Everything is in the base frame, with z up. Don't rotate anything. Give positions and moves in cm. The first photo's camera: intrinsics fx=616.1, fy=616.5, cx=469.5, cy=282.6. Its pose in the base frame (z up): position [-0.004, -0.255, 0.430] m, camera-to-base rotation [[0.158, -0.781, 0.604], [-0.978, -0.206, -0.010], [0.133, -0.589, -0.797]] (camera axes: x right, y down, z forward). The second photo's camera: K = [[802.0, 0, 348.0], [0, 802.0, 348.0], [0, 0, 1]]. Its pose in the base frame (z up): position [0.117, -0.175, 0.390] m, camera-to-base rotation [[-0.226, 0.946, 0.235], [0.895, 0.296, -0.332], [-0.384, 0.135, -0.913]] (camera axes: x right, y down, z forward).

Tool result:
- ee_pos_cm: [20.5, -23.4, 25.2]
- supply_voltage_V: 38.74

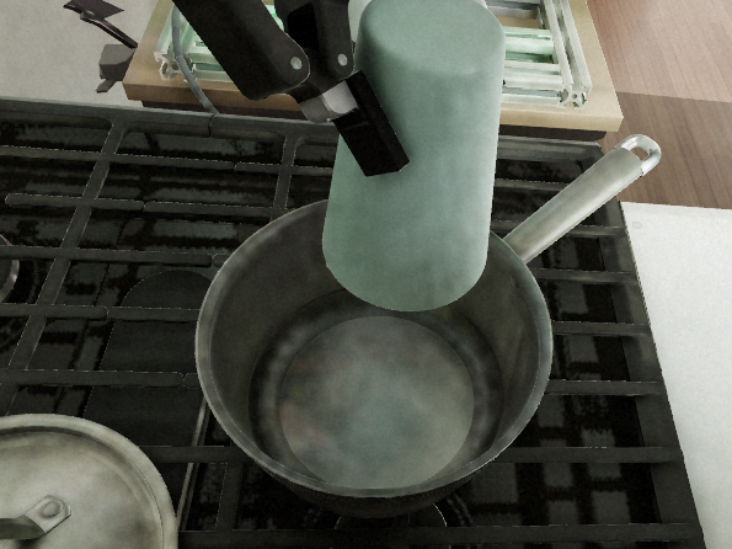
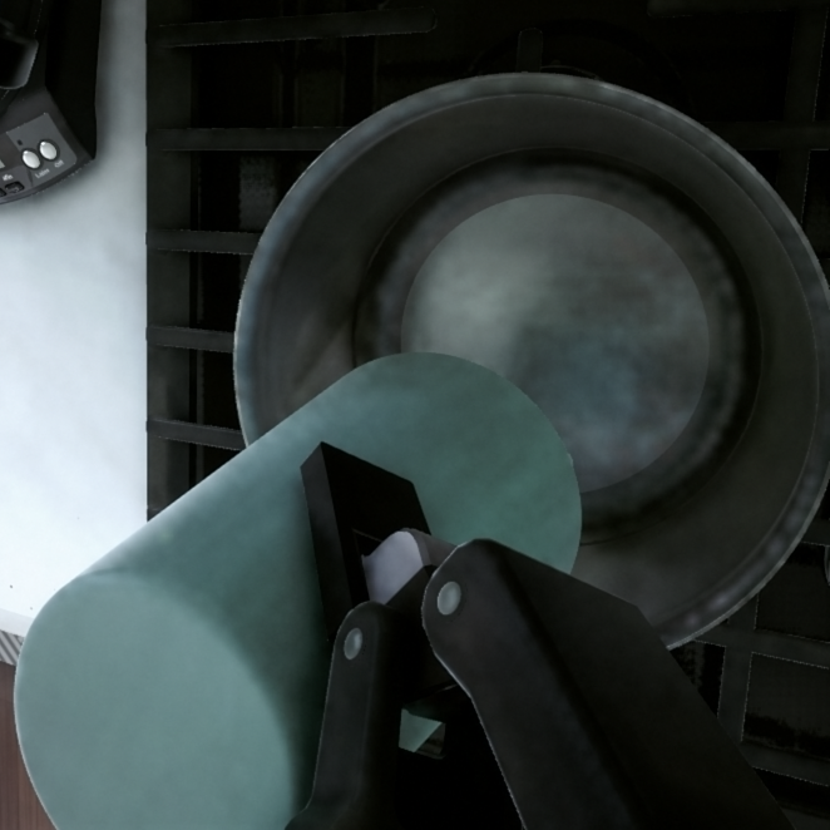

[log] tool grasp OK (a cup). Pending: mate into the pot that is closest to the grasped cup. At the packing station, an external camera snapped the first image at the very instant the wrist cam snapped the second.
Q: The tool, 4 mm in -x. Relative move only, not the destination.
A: [-0.4, 0.0, 0.0]
